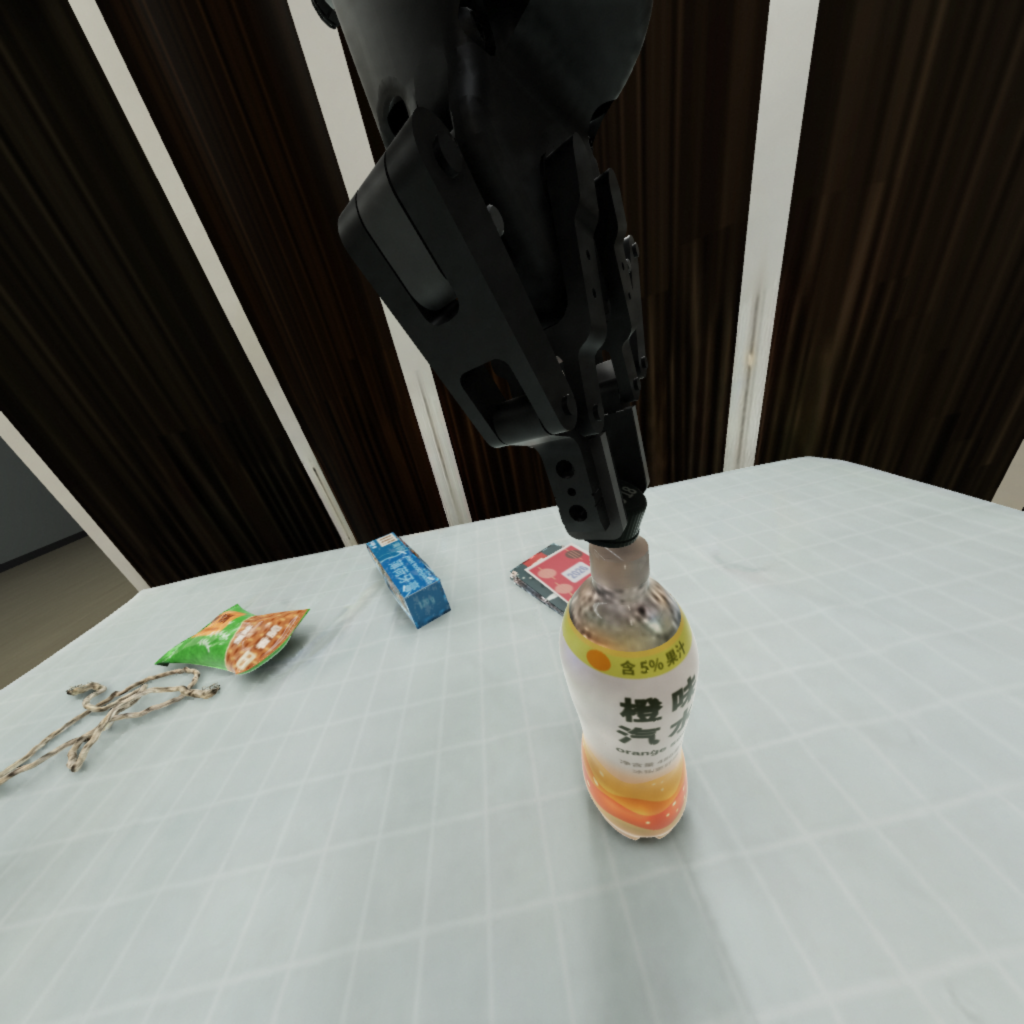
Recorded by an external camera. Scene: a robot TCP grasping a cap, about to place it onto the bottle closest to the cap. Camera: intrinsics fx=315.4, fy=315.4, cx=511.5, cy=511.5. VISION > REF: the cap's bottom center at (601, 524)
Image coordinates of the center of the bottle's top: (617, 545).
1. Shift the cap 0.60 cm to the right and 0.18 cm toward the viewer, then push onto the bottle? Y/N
No. Swing the cap's rear end 17° to the left and 6° away from the viewer, pivoting on its bottom. Then make that move, and guide it straight on.
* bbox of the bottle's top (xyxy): [588, 530, 648, 562]
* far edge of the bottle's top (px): (616, 530)
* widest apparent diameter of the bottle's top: 60 px
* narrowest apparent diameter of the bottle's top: 32 px
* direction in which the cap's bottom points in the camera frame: [-0.08, 0.81, 0.58]
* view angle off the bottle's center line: 56°
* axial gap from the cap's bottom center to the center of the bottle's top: 0.99 cm
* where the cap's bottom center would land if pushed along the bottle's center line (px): (603, 543)
